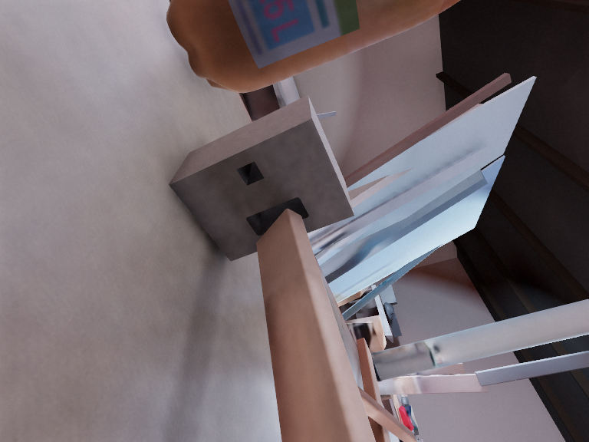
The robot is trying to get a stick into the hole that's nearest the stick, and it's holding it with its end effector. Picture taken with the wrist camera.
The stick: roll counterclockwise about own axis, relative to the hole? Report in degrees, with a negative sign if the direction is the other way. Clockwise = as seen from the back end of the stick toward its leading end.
+26.1
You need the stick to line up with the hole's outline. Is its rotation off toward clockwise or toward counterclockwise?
It's off toward counterclockwise.
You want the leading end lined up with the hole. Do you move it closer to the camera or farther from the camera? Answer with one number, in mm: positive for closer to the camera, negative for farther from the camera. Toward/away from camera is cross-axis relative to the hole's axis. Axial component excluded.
+5.0
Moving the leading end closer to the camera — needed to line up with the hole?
Yes
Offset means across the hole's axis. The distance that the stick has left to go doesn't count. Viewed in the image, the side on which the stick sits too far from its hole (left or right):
Right
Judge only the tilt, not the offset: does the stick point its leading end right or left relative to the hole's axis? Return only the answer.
Left
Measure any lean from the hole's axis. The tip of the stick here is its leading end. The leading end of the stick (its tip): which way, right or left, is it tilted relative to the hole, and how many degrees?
Left, 9.9°
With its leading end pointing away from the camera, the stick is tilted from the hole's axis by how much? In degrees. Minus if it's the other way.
-0.9
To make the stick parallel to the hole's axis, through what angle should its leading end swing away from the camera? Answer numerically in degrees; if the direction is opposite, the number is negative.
+0.9
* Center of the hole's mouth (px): [277, 217]
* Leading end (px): [278, 230]
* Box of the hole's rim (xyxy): [245, 196, 309, 236]
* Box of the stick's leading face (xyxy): [255, 207, 302, 250]
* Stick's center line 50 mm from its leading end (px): [296, 310]
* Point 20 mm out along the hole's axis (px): [275, 242]
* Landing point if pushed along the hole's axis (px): [278, 225]
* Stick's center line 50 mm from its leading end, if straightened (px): [274, 309]
